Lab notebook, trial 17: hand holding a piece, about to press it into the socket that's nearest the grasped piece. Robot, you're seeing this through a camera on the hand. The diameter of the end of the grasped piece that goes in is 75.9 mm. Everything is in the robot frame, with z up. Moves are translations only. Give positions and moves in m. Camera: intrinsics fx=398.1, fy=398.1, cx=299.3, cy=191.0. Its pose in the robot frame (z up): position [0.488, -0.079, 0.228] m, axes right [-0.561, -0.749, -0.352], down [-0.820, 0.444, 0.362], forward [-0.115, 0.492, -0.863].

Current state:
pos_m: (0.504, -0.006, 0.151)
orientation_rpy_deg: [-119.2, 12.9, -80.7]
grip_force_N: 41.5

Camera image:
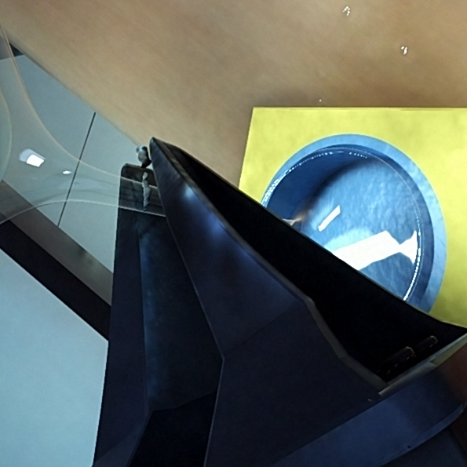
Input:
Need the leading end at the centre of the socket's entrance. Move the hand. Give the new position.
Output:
(0.502, -0.007, 0.147)
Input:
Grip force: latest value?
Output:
41.5 N
